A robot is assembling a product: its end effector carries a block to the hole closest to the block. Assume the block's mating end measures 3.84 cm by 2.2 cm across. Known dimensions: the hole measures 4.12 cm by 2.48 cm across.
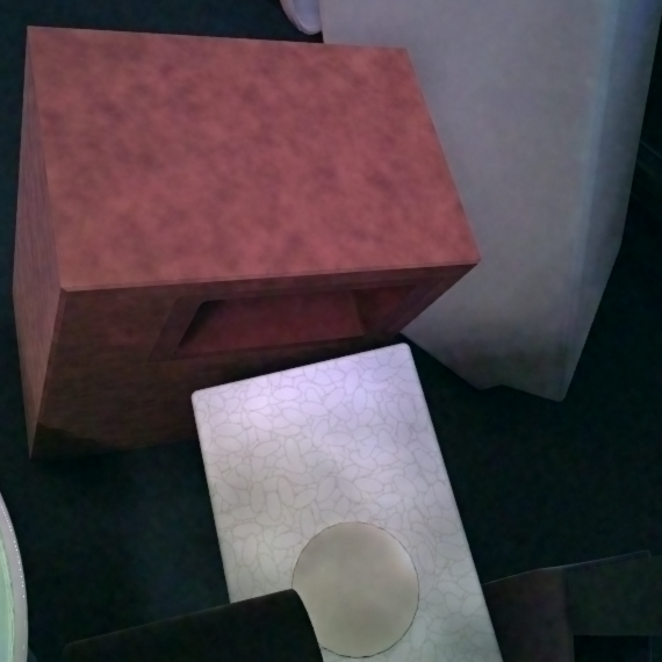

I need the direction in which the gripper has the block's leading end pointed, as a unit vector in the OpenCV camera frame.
[-0.23, -0.91, 0.34]

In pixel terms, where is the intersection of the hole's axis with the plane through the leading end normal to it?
[307, 376]

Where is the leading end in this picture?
[300, 380]

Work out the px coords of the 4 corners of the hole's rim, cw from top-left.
[202, 301], [418, 284], [364, 335], [172, 355]

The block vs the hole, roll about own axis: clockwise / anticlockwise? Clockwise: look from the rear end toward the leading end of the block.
Anticlockwise

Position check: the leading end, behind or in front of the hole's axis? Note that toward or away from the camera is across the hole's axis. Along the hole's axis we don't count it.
Behind

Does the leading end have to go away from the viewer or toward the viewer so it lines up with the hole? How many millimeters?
Toward, 1.9 mm

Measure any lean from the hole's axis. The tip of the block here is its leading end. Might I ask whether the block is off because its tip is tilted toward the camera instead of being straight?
Yes

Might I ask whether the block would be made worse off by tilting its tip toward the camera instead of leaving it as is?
Yes

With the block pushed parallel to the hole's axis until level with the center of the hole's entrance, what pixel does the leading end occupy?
[287, 325]

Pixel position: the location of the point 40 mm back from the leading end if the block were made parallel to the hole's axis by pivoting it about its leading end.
[356, 610]

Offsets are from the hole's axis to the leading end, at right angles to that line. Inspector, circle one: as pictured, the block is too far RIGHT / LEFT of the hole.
Left

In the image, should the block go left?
No

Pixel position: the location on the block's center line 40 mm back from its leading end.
[356, 610]

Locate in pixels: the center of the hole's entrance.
[293, 320]

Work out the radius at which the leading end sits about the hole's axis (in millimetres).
2.3 mm
